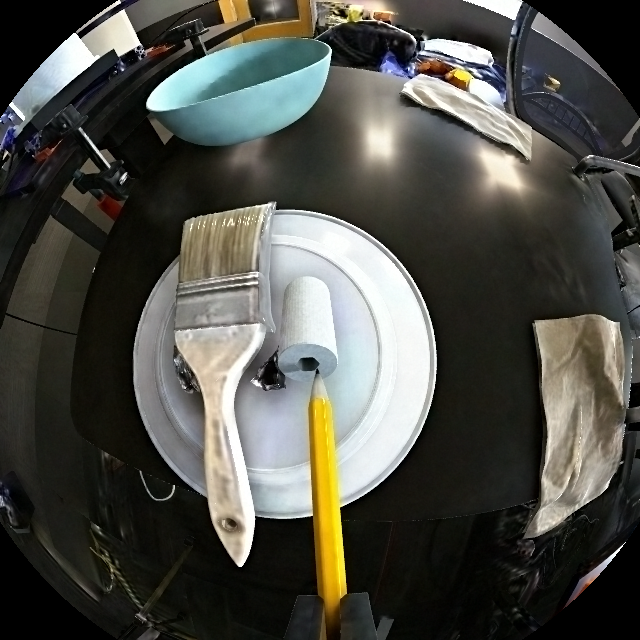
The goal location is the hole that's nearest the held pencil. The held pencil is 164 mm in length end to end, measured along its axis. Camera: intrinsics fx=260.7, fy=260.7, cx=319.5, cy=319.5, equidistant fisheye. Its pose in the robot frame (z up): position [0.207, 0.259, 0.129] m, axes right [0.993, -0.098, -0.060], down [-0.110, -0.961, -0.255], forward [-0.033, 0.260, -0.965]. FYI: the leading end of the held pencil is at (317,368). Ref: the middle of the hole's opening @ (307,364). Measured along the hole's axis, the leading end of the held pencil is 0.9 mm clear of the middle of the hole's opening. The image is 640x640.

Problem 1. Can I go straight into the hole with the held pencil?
Not yet. Tilt the held pencil's back end 5.6° toward the camera, pivoting on its leading end. Move the held pencil 3 mm left and 2 mm toward the camera. Then push it straight in.

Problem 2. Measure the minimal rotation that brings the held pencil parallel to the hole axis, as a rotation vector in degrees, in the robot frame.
[-6, 0, 0]
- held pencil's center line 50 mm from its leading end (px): (326,515)
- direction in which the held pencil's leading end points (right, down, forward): [-0.06, -0.72, 0.69]
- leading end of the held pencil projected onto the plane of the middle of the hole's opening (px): (317,366)
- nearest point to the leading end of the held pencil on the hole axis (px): (307,366)
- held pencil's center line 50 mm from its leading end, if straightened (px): (325,514)
